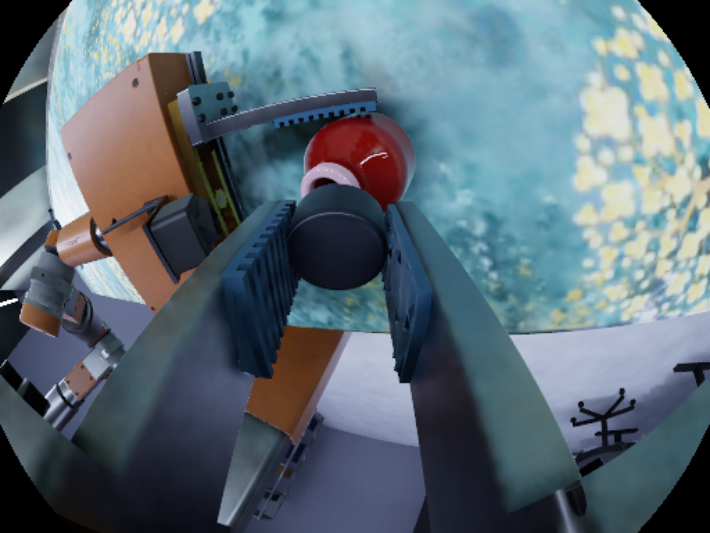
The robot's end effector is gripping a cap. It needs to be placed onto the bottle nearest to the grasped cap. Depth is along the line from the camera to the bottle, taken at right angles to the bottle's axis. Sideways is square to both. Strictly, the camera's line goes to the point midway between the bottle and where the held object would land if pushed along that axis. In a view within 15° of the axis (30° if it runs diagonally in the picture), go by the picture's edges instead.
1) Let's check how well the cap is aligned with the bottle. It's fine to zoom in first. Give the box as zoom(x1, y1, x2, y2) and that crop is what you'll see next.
zoom(220, 90, 450, 320)
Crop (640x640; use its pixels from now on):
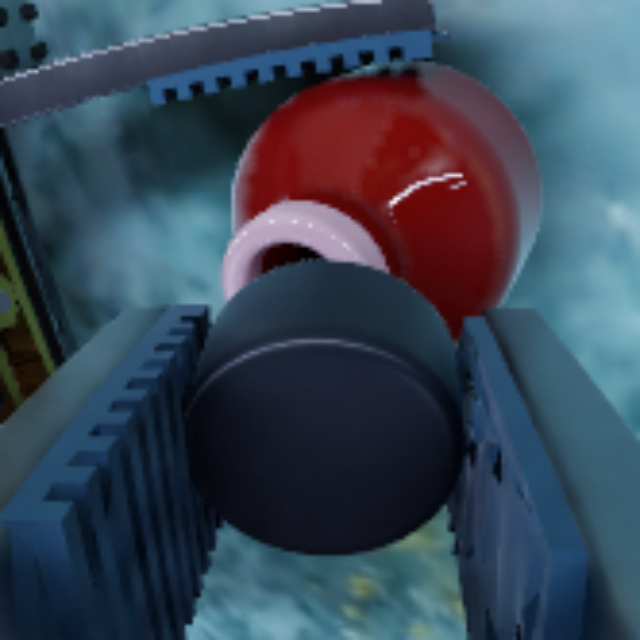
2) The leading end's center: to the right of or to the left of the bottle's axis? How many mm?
9 mm right
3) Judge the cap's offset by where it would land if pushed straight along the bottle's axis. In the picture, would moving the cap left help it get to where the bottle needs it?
Yes
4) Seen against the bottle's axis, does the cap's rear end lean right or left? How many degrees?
16° right
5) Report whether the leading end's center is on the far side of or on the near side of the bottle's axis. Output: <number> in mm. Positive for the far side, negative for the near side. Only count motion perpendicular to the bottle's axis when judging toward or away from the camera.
-8
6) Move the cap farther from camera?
Yes
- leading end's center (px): [329, 375]
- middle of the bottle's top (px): [293, 299]
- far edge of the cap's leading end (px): [263, 454]
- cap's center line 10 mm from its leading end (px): [323, 435]
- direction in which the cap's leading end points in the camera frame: [0.01, -0.66, 0.75]
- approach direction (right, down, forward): [0.35, -0.62, 0.70]
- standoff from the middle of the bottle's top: 15 mm
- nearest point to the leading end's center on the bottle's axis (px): [231, 360]
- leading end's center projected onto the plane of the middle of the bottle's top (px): [382, 309]
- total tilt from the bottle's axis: 20°
